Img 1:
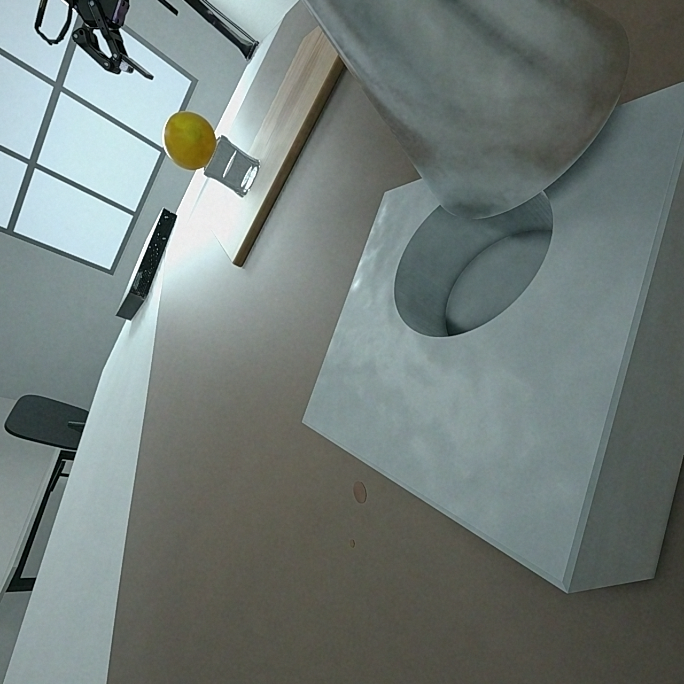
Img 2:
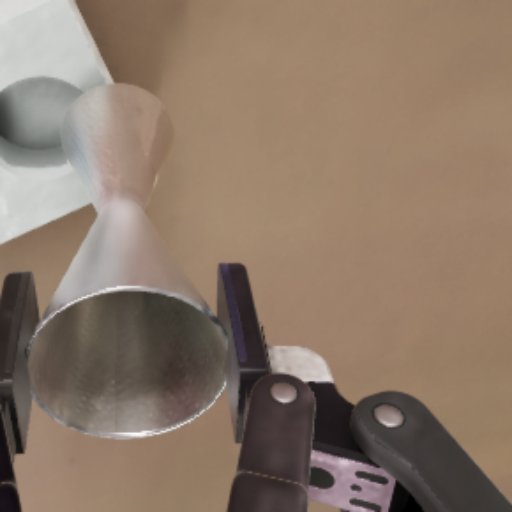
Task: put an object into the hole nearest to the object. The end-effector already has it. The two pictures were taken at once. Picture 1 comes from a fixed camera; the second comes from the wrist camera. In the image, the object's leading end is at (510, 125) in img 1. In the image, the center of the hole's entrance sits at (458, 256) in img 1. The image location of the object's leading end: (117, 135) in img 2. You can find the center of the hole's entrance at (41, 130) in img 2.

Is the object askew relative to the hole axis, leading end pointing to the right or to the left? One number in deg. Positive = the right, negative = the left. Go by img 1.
6
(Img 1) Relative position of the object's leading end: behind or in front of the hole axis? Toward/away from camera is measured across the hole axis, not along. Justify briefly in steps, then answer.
Img 1: leading end at (510, 125), hole at (458, 256)
Img 2: leading end at (117, 135), hole at (41, 130)
Let g be the gap along the axis, d the offset away from img 1's camera, and s the offset to the right in img 1
s ≈ 25.7 mm
In img 1 it looks 10.4 mm out along the axis: 0.74 g + 0.66 d - 0.12 s = 10.4
In img 2 it looks 4.5 mm out along the axis: 0.44 g - 0.83 d + 0.35 s = 4.5
Solving: g = 9.1 mm, d = 10.2 mm
Answer: behind
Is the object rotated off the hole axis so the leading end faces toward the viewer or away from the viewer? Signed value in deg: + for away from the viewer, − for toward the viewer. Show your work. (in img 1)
Leading end at (510, 125)
30 mm back along its center line: (415, 28)
If it were straight, that would be at (425, 6)
The difference has a component of 2.9 px toward the viewer
At about 1.94 px/mm, that's 2.9 / 1.94 = 1.5 mm
Its rear end leans asin(1.5 / 30) = 3° that way, so its leading end points away from the viewer
Answer: 3
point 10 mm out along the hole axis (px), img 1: (434, 236)
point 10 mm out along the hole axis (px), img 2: (43, 142)
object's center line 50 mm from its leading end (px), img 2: (121, 209)
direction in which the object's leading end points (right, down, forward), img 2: [-0.05, -0.51, 0.86]
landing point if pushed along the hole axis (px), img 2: (114, 125)
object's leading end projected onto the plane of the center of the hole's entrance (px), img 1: (530, 152)
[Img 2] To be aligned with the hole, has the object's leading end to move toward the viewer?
yes
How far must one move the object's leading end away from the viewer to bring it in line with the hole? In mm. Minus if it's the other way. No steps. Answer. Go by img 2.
-3.8
